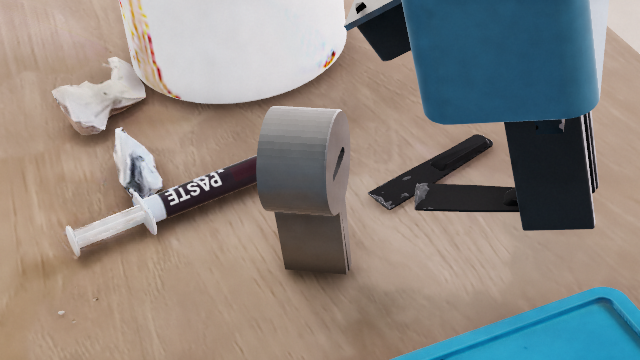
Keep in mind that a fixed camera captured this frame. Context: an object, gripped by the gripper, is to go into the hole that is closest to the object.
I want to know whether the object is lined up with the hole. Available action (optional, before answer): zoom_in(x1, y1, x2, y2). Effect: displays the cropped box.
zoom_in(300, 110, 550, 360)
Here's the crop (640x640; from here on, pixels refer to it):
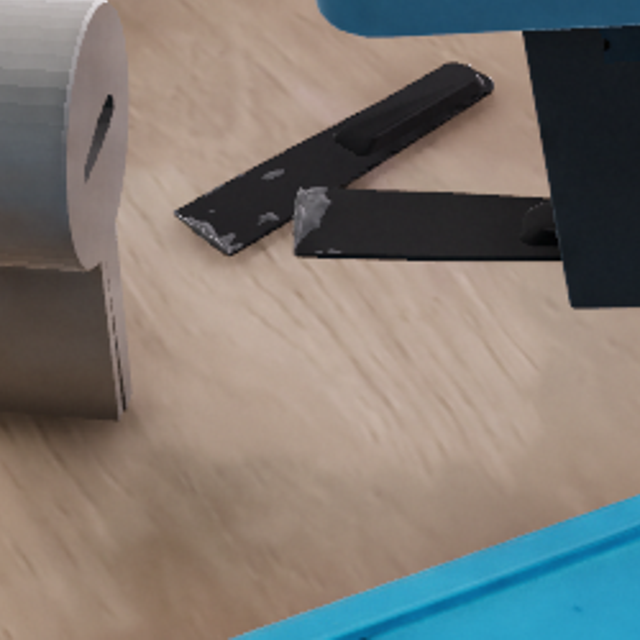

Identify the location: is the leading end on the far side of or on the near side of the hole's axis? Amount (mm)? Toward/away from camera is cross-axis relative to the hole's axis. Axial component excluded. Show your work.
Leading end at [290, 220], hole at [99, 135]
Gap along the axis ≈ 26.7 mm
Pushed straight in, it lands at [99, 207]
Its miss has a component of 5.4 px to the far side
Scale that way ≈ 1.63 px/mm
Offset = 5.4 / 1.63 = 3.3 mm
=> Far side, 3.3 mm

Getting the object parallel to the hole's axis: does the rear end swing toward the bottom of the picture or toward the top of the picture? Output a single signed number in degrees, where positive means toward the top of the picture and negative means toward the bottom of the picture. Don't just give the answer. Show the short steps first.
Leading end at [290, 220]
30 mm back along its center line: [511, 225]
If it were straight, that would be at [511, 235]
The difference has a component of 10.0 px toward the top of the picture
At about 7.47 px/mm, that's 10.0 / 7.47 = 1.3 mm
Its rear end leans asin(1.3 / 30) = 2° that way, so its leading end points toward the bottom of the picture
=> -2

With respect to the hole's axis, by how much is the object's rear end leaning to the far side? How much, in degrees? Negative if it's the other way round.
-1
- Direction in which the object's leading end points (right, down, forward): [-0.97, -0.02, 0.26]
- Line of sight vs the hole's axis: 77°
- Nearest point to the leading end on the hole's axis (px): [291, 147]
